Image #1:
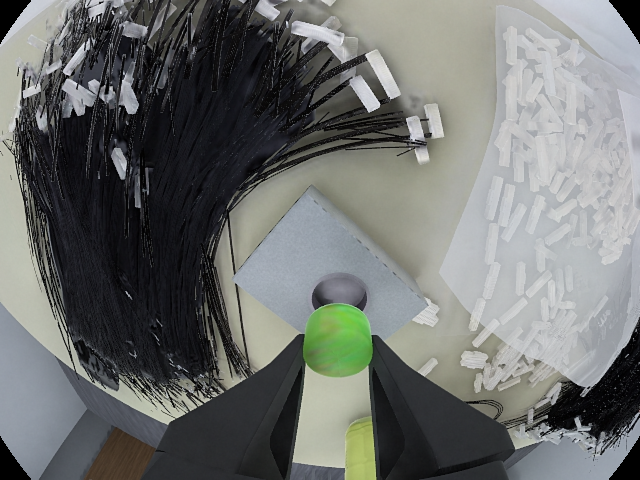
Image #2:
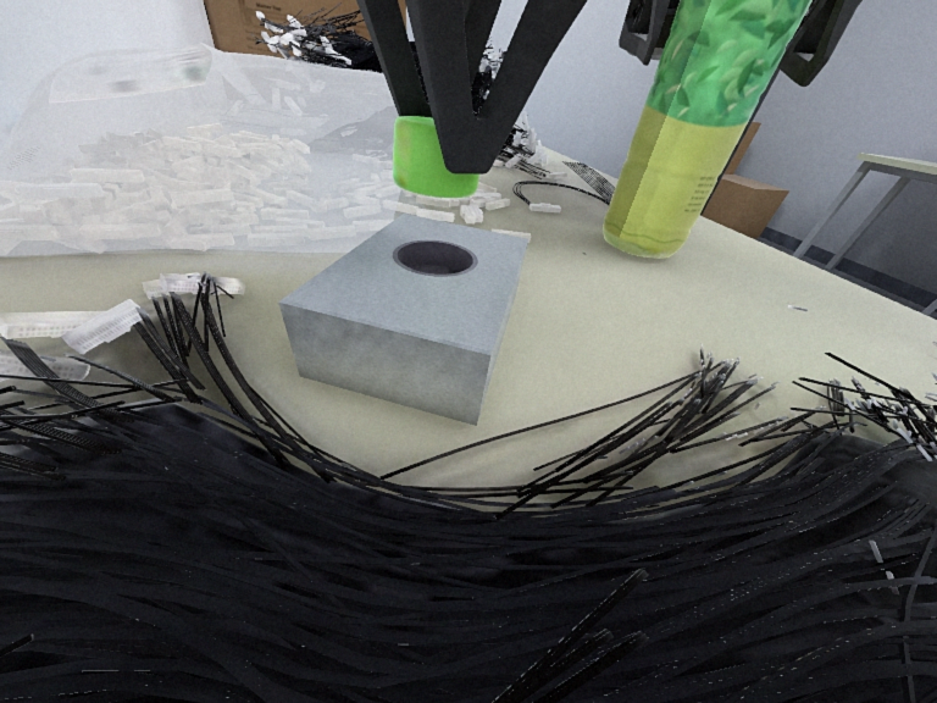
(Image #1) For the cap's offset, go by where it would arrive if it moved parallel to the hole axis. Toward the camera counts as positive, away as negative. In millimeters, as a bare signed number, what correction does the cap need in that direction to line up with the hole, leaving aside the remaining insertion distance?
-2.0
